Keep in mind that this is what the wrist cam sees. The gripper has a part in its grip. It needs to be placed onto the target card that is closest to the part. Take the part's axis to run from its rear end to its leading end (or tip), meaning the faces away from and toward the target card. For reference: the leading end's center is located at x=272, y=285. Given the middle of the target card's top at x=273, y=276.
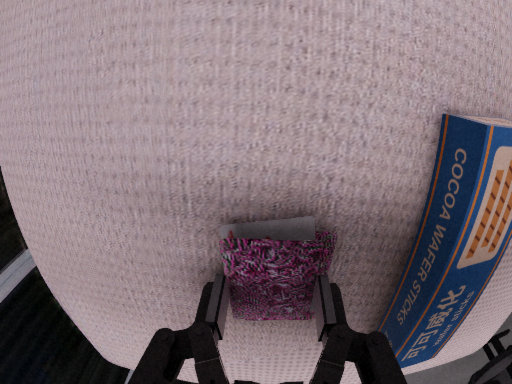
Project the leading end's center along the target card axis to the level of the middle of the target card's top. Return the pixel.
x=272, y=276
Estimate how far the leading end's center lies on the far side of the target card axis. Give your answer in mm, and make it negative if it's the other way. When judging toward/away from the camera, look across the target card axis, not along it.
0
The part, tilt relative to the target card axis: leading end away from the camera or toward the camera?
toward
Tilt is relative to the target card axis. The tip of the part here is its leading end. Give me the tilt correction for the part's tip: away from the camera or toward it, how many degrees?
Away from the camera, 10°
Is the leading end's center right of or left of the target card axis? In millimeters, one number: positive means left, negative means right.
1
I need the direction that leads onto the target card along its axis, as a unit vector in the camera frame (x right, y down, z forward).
[0.04, -0.40, 0.91]
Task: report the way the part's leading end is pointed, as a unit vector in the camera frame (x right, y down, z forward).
[0.02, -0.56, 0.83]
